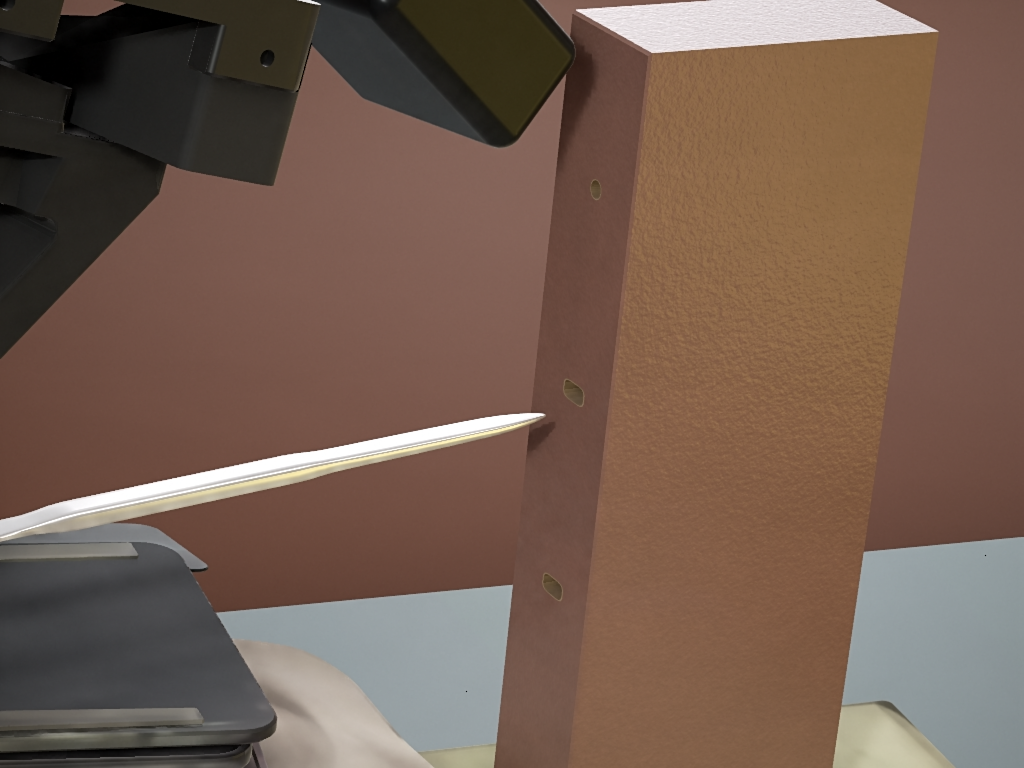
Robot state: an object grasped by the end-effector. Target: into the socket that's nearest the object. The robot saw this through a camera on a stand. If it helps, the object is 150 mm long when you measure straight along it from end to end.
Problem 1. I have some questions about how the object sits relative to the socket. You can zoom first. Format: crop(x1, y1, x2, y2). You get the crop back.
crop(440, 310, 670, 540)
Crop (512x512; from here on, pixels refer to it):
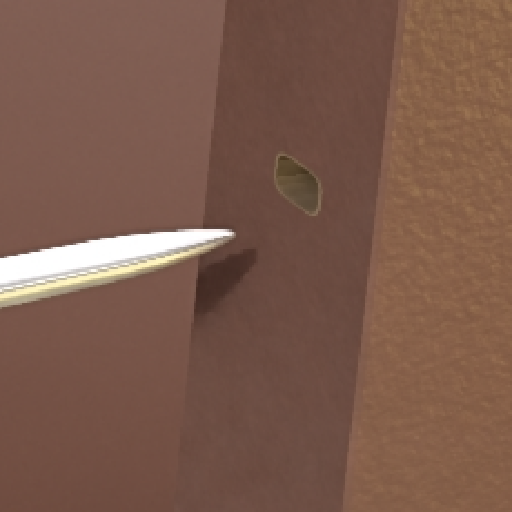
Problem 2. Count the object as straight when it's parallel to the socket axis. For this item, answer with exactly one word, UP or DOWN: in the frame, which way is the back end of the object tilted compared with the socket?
DOWN
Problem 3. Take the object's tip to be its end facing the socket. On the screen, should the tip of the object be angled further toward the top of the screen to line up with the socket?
No
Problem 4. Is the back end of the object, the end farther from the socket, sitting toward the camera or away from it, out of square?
Toward the camera
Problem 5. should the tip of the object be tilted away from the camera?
no
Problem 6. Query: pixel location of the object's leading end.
(232, 233)
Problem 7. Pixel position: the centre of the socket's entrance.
(297, 184)
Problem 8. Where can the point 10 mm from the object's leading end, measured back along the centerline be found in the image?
(131, 255)
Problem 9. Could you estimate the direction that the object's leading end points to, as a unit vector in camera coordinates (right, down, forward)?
[0.79, -0.16, 0.59]
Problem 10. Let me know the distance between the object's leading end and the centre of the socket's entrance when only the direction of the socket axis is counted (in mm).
6.4
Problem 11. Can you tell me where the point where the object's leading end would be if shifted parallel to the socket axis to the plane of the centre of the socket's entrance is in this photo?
(302, 224)
